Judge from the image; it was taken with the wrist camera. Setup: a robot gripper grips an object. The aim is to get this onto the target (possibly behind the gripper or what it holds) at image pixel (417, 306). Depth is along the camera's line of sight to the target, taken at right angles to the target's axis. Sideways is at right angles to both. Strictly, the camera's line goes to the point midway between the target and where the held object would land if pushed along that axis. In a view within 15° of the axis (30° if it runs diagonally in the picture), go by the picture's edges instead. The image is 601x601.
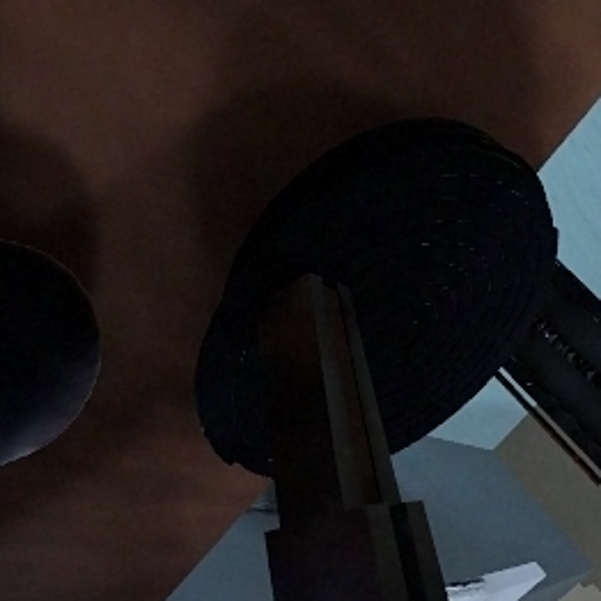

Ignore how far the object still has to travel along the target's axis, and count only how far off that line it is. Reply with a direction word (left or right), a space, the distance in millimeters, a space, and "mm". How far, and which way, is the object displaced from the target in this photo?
left 11.1 mm
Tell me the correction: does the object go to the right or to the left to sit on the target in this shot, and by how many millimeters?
To the right, 11.1 millimeters
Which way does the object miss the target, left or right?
left
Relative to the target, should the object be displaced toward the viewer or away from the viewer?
Away from the viewer
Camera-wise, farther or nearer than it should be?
Nearer
